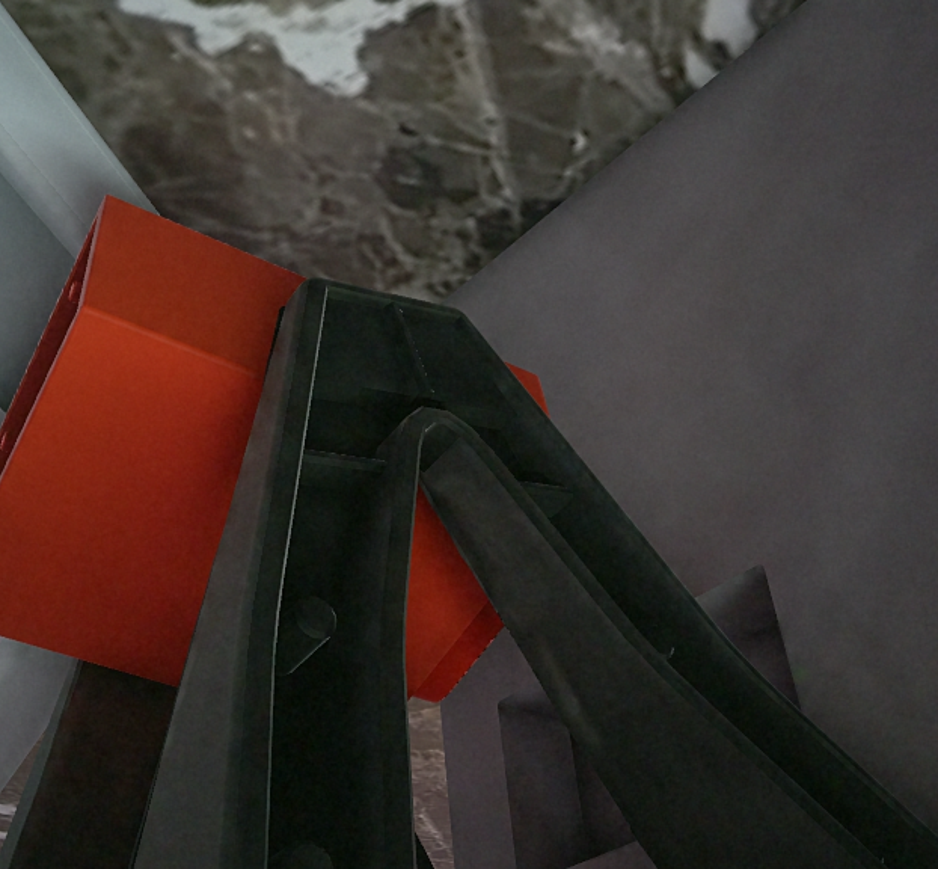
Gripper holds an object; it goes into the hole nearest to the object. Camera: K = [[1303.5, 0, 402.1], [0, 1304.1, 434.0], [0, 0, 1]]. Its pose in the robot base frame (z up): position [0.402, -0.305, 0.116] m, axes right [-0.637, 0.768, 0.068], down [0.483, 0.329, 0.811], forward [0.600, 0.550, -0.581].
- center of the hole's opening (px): (635, 731)
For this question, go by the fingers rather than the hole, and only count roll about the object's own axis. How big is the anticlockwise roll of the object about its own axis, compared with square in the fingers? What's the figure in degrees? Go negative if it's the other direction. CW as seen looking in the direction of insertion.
+14
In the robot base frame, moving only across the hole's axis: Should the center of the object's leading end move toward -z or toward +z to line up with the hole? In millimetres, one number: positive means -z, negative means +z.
-7
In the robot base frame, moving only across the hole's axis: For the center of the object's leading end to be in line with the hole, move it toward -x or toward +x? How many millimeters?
+x, 5 mm
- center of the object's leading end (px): (501, 579)
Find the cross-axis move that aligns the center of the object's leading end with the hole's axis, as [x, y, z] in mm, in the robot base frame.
[5.4, 0.0, 7.4]
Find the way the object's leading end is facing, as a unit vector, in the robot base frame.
[-0.18, 0.97, 0.13]
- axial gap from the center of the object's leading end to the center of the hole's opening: 22 mm
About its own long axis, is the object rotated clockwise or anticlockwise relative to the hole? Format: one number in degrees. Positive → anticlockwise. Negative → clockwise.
+14
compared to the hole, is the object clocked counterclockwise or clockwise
counterclockwise
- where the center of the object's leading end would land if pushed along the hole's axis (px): (664, 639)
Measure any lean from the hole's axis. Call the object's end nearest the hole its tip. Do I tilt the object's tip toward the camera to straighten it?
No.
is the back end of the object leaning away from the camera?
yes
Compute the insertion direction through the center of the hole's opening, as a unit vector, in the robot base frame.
[0.00, 1.00, 0.00]
